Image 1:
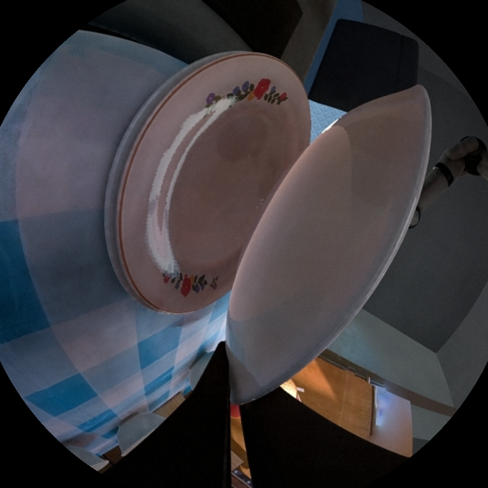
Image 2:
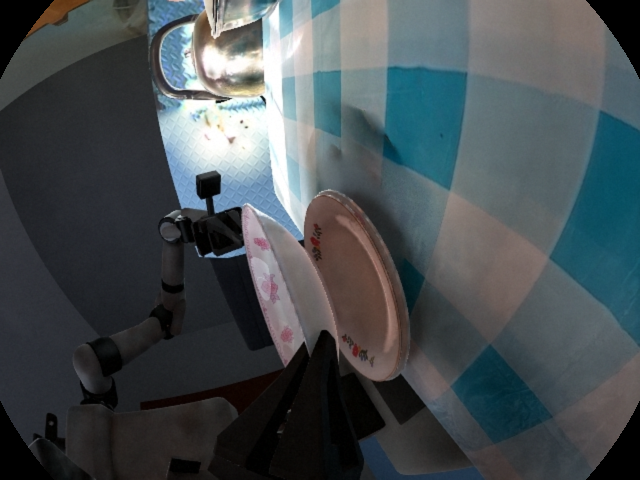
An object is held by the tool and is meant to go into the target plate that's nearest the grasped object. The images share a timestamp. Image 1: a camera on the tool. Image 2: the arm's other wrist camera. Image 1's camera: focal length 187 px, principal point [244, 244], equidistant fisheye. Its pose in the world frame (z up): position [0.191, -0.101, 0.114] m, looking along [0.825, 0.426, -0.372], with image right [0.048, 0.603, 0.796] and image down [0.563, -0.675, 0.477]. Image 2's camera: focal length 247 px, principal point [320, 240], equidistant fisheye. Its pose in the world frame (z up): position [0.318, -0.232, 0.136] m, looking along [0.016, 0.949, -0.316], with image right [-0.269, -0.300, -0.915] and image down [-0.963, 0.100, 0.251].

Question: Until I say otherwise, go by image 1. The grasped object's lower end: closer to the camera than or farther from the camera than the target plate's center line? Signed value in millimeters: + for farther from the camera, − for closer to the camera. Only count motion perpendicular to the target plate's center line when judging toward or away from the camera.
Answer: 1.5
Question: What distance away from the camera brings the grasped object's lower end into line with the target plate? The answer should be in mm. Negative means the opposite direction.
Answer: -1.5
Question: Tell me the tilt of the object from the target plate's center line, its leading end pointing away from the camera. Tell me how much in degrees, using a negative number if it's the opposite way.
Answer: 3
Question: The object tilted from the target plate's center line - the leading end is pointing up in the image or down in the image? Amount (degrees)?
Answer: up, 3 degrees
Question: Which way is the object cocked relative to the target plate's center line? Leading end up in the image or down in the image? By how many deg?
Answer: up, 3 degrees
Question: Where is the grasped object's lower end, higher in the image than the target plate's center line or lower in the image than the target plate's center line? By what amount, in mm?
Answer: higher, 0.8 mm
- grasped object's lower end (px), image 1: [292, 223]
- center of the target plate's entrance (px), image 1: [253, 205]
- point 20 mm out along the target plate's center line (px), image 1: [280, 218]
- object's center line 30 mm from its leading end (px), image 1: [336, 250]
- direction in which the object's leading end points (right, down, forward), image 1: [-0.75, -0.52, 0.40]
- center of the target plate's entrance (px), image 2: [340, 290]
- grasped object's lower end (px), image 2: [309, 300]
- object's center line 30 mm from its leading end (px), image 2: [276, 311]
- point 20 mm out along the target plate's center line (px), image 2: [319, 298]
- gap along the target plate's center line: 28.1 mm
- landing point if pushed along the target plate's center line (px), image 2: [339, 289]
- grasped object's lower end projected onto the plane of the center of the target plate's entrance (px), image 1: [254, 204]
